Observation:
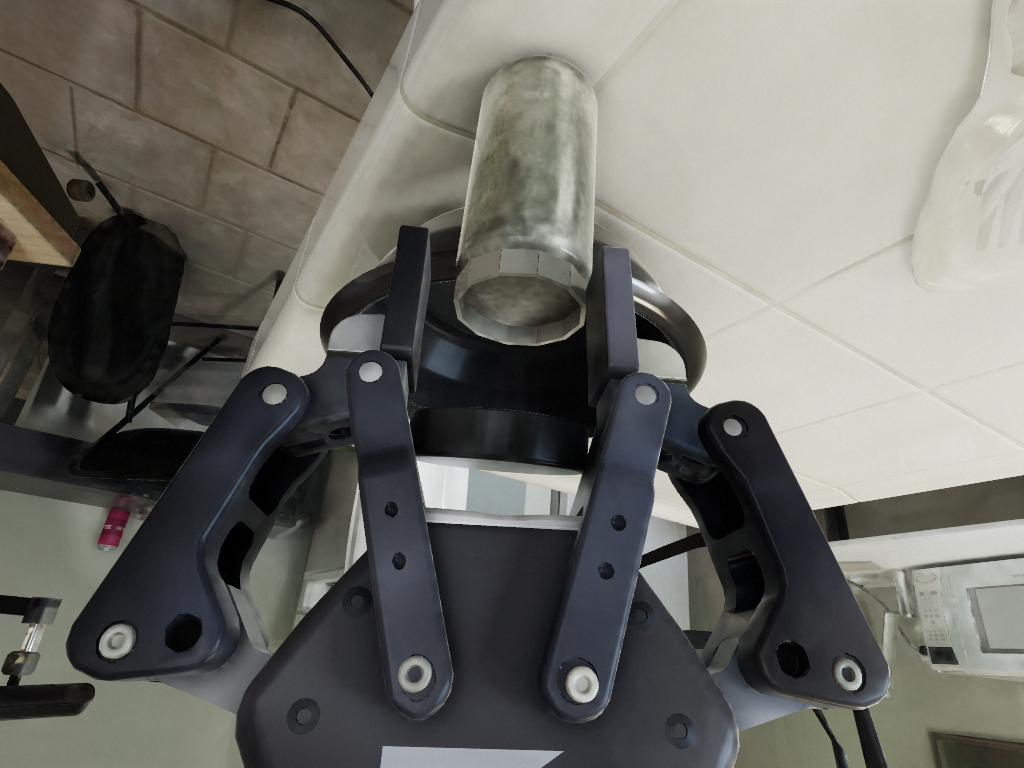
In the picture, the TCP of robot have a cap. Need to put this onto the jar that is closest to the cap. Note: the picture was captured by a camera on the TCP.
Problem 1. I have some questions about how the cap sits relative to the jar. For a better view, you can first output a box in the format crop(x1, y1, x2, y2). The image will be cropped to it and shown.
crop(360, 120, 710, 470)
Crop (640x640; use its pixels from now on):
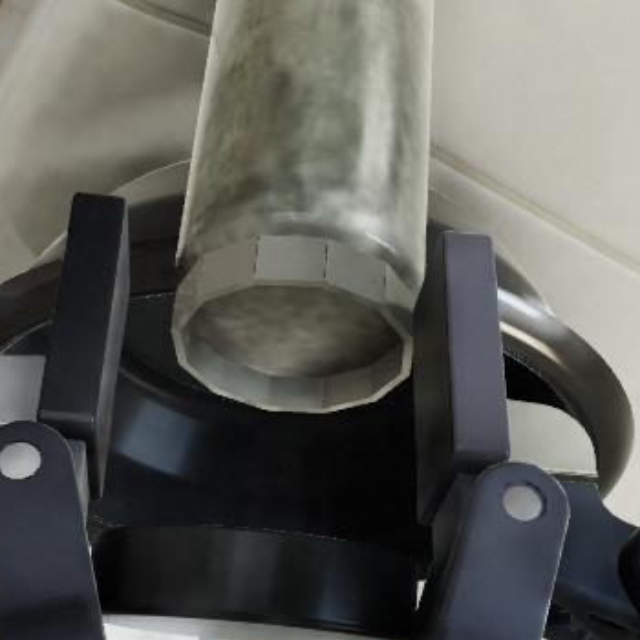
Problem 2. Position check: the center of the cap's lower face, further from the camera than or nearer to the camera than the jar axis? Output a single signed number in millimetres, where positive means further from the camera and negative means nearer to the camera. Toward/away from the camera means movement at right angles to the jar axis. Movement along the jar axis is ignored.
-6
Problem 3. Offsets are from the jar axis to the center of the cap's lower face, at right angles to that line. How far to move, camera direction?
6 mm away from the camera.
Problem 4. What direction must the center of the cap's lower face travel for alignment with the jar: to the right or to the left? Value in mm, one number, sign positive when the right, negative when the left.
+3
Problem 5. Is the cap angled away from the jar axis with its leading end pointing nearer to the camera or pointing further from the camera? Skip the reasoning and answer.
nearer
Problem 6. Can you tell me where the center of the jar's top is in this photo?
(292, 352)
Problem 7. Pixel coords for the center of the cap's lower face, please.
(256, 553)
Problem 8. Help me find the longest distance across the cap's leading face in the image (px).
325
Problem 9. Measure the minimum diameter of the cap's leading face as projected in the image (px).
45
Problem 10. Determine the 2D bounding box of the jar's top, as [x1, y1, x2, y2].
[172, 278, 414, 413]
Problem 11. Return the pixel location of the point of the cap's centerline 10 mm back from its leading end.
(249, 626)
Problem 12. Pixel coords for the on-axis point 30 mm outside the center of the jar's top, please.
(276, 526)
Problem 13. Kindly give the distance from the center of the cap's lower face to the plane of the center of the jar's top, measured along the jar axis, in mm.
37
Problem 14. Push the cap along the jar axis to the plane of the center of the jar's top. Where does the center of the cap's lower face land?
(278, 329)
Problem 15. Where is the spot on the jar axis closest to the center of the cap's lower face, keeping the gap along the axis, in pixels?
(272, 571)
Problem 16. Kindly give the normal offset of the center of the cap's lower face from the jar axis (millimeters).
7
